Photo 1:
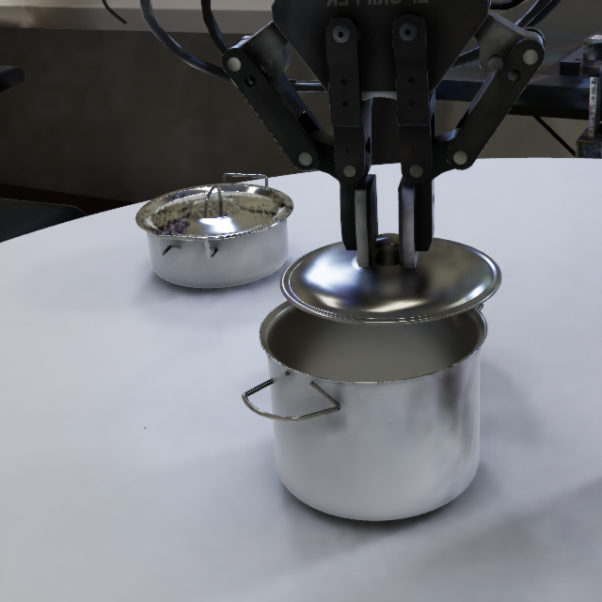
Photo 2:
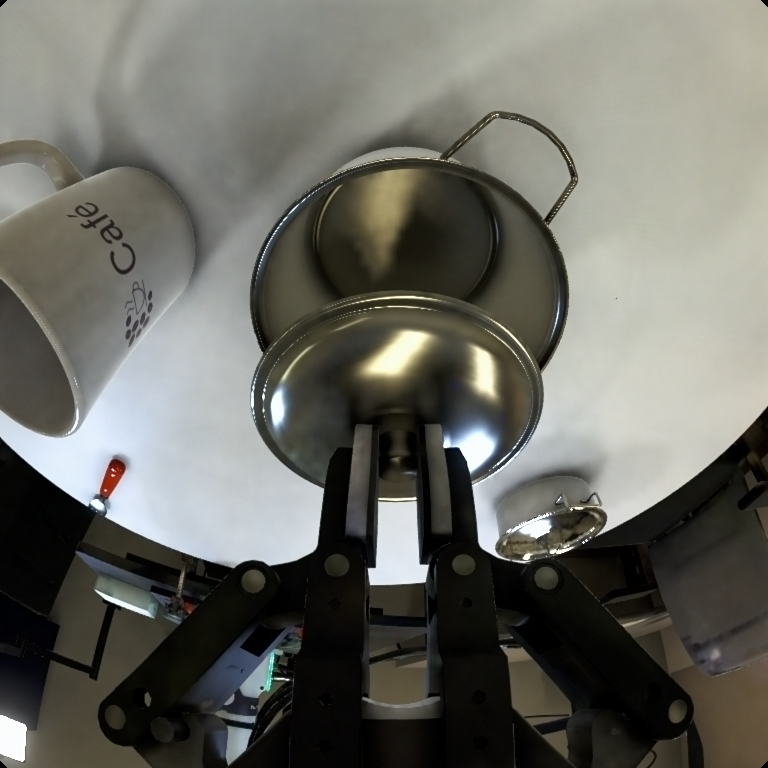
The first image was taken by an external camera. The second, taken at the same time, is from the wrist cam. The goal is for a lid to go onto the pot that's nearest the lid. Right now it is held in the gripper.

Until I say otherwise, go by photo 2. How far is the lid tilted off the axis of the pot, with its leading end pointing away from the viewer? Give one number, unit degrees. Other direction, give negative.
-0.2

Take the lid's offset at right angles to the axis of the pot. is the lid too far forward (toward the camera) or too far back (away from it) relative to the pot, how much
too far back, 32 mm

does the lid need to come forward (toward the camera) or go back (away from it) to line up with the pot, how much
forward, 32 mm

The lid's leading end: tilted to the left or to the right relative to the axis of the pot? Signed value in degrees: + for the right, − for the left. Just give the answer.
-0.6
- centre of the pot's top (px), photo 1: (372, 326)
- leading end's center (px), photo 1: (389, 277)
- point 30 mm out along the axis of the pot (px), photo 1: (369, 260)
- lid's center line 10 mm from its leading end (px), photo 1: (389, 256)
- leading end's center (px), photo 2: (397, 424)
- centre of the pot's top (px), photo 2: (411, 326)
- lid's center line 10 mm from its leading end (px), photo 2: (398, 448)
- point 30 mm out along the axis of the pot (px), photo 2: (417, 398)
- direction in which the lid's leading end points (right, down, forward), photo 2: [0.01, -0.66, 0.75]
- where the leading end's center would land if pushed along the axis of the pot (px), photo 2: (397, 406)
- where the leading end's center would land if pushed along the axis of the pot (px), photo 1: (390, 294)

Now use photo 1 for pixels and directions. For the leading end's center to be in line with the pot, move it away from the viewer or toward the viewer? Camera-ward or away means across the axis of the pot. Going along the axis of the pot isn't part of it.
toward

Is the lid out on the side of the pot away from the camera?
Yes
